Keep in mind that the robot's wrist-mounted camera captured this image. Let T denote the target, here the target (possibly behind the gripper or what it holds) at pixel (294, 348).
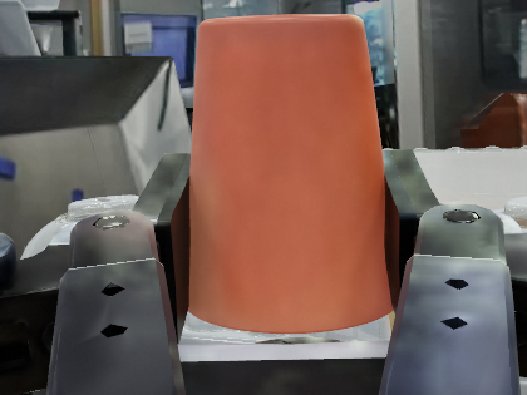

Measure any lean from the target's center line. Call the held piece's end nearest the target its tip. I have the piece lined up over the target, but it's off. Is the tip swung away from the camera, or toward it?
Away from the camera.
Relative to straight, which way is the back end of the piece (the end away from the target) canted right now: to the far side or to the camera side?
Camera side
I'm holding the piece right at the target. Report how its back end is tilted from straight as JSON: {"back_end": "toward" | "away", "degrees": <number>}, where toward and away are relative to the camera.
{"back_end": "toward", "degrees": 3.1}
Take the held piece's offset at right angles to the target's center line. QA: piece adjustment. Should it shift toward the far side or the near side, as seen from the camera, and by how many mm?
Far side, 2.4 mm
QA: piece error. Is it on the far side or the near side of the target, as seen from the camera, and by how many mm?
Near side, 2.4 mm
